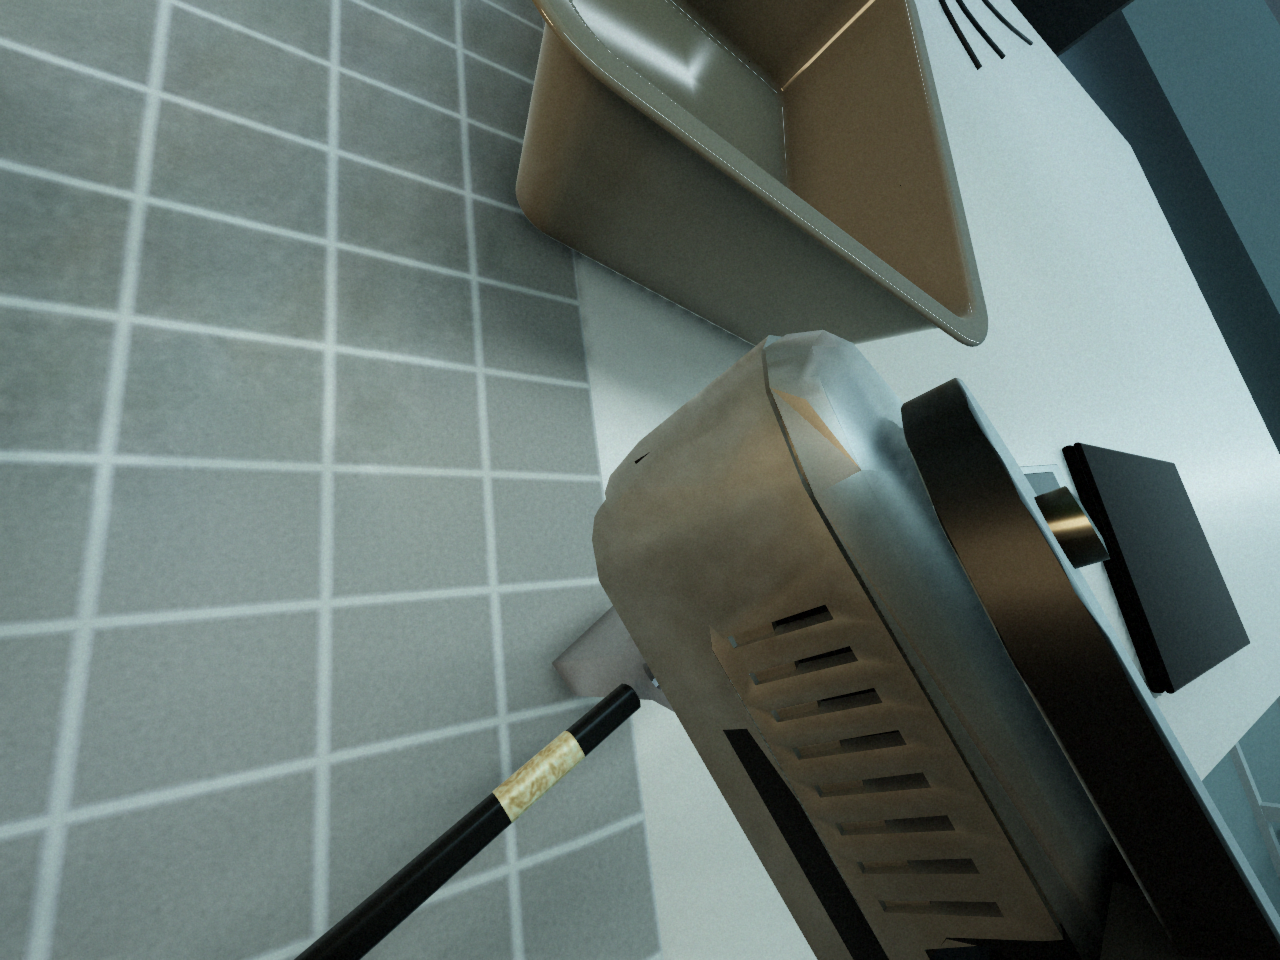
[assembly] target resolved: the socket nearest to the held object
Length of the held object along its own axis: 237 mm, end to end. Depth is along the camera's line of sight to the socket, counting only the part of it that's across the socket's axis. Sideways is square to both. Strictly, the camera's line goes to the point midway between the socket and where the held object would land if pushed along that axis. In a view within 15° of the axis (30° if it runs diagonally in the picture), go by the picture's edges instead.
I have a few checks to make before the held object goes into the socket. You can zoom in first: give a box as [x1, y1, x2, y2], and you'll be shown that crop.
[550, 610, 730, 790]
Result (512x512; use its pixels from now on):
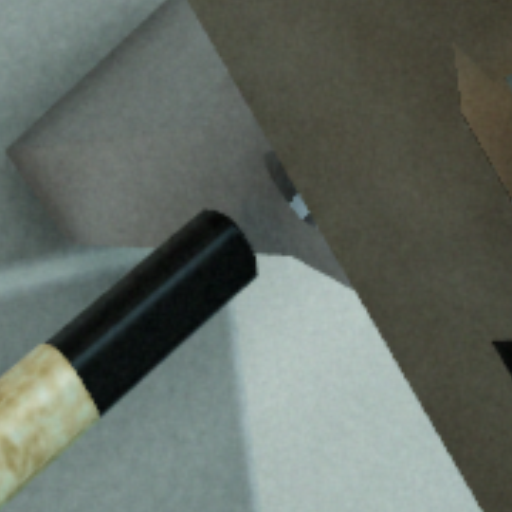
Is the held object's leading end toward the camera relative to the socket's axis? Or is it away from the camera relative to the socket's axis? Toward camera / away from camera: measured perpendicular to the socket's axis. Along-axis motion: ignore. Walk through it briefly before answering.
Leading end at [234, 238], socket at [311, 192]
Gap along the axis ≈ 4.3 mm
Pushed straight in, it lands at [263, 205]
Its miss has a component of 43.2 px away from the camera
Scale that way ≈ 4.83 px/mm
Offset = 43.2 / 4.83 = 8.9 mm
So: Away
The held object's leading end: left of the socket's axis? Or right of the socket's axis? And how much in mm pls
2.4 mm left
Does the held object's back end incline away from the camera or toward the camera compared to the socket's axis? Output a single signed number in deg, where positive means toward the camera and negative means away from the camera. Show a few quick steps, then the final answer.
If it were straight, the held object would be seen about 67° from end-on
It's seen about 72° from end-on
Its back end leans 72 - 67 = 5° away from the camera, so its leading end points toward the camera
So: -5
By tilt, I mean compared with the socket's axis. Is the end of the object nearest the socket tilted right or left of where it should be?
right
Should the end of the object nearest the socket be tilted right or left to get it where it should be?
left
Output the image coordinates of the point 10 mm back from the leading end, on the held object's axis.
[150, 311]
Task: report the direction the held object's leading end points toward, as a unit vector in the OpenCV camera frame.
[0.73, -0.44, 0.51]
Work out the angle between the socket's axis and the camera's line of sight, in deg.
64
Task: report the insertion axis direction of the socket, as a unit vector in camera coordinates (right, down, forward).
[0.63, -0.47, 0.62]
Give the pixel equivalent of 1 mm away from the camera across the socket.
5.1
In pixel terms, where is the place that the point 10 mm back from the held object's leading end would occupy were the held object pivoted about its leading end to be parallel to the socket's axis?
[162, 319]
